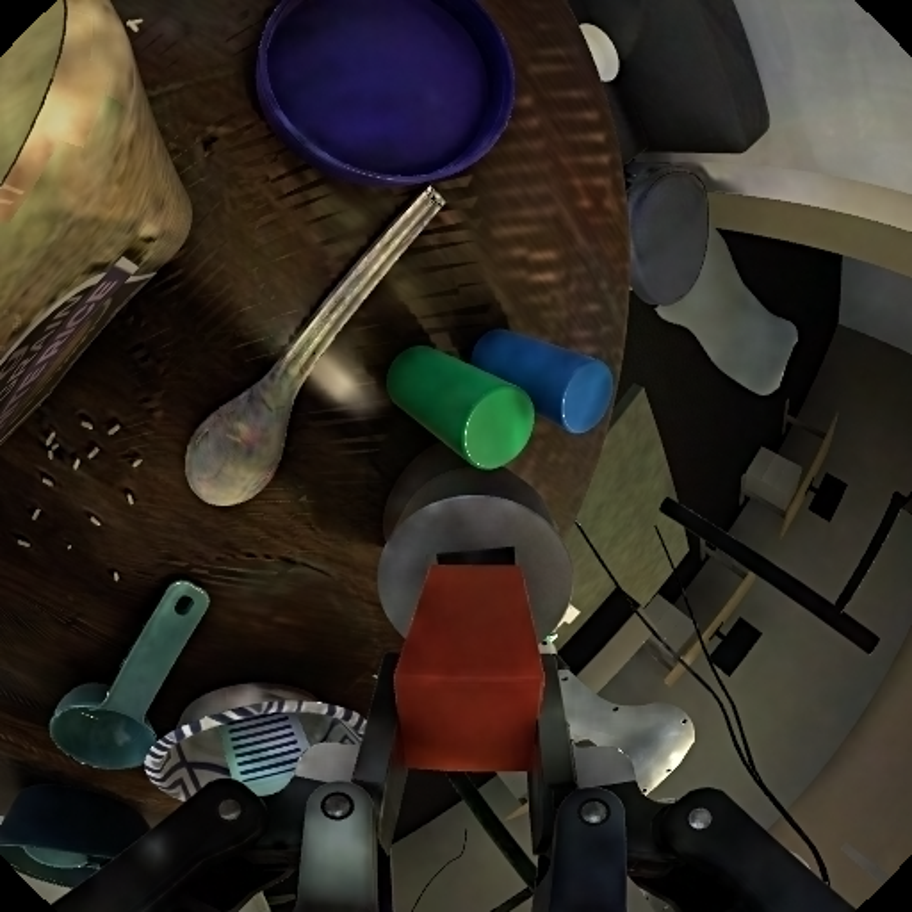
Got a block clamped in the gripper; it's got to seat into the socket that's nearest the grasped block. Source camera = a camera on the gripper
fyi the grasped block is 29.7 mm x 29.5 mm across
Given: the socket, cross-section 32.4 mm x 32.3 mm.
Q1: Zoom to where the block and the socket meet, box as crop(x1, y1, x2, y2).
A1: crop(290, 480, 620, 810)
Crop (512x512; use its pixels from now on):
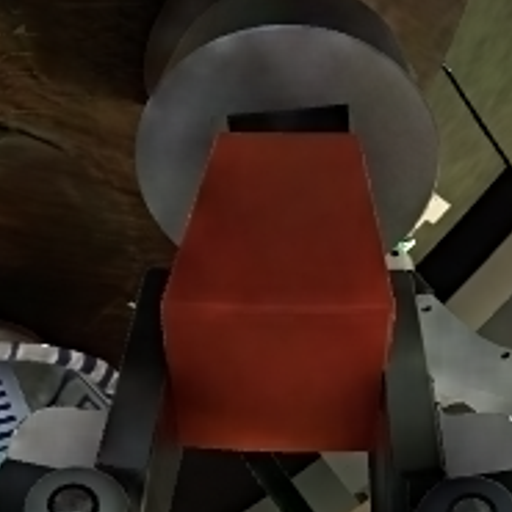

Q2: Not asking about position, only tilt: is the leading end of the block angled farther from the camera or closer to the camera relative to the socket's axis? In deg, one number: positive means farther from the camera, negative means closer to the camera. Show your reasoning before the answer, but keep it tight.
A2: Leading end at (286, 194)
50 mm back along its center line: (278, 346)
If it were straight, that would be at (280, 365)
The difference has a component of 18.4 px closer to the camera
At about 4.38 px/mm, that's 18.4 / 4.38 = 4.2 mm
Its back end leans asin(4.2 / 50) = 5° that way, so its leading end points farther from the camera
Final answer: +5

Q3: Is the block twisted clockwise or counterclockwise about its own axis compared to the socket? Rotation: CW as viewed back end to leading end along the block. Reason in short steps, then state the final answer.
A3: Across its leading end, its midline runs from (217, 192) to (356, 194)
Matched to the socket, that would run from (218, 198) to (356, 187)
So it's rolled about 6° clockwise
Final answer: Clockwise

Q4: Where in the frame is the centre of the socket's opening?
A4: (287, 171)

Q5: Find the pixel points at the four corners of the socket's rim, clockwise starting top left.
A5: (208, 115), (351, 103), (359, 221), (228, 231)

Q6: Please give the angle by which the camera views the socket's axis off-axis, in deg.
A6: 31°

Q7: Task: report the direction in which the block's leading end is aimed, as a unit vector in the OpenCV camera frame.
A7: [0.07, -0.13, 0.99]

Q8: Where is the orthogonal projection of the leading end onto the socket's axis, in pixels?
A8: (286, 202)
